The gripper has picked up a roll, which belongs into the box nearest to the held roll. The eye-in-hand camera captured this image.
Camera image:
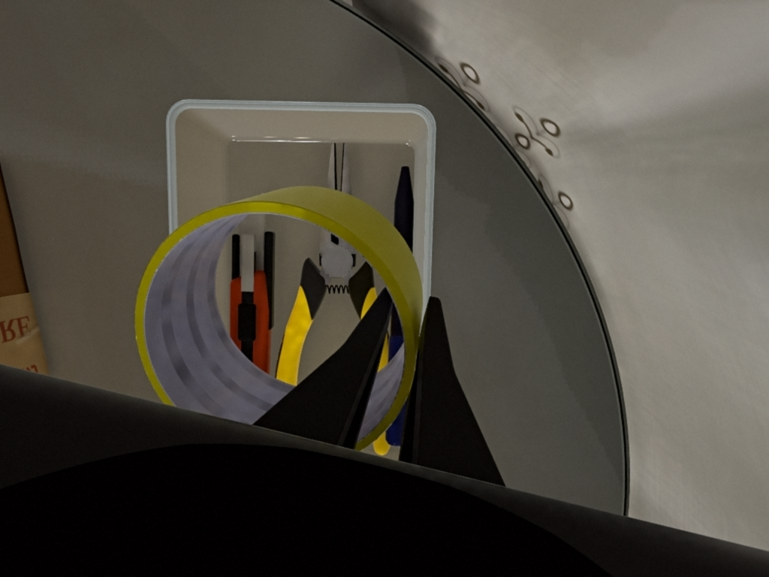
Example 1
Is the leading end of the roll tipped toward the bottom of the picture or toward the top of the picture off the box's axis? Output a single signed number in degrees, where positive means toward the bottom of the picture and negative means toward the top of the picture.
-10
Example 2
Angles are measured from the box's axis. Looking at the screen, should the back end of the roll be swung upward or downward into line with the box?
upward
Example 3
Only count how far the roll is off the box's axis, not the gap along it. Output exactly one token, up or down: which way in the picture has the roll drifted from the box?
up
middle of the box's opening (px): (299, 318)
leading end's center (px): (312, 298)
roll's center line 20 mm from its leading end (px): (297, 316)
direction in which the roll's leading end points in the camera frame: [0.12, -0.29, 0.95]
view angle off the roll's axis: 24 degrees
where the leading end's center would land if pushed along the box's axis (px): (316, 295)
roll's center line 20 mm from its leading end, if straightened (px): (303, 306)
